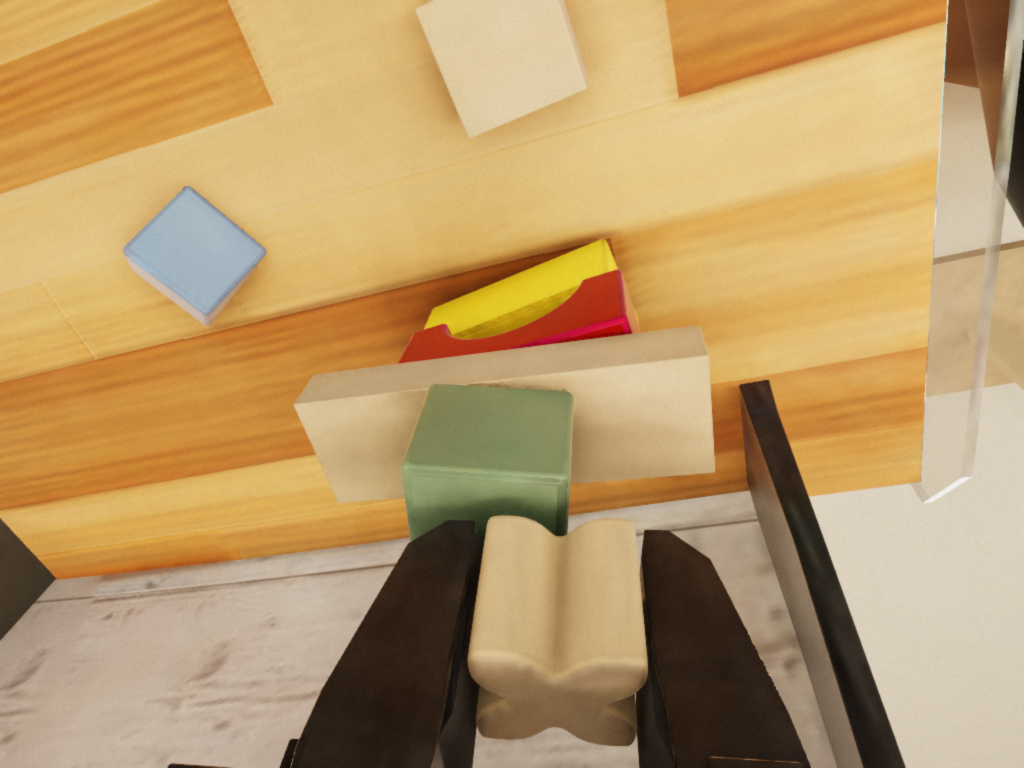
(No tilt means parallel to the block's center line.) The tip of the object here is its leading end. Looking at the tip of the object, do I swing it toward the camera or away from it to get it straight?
Away
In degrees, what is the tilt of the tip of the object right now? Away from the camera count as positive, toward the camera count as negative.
-4.9°
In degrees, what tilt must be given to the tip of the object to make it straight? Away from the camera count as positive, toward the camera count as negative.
+4.9°
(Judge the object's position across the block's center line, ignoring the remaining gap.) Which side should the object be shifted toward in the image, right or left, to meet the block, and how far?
Left, 13.4 mm
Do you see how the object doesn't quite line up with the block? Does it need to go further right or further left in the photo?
It needs to go further left.
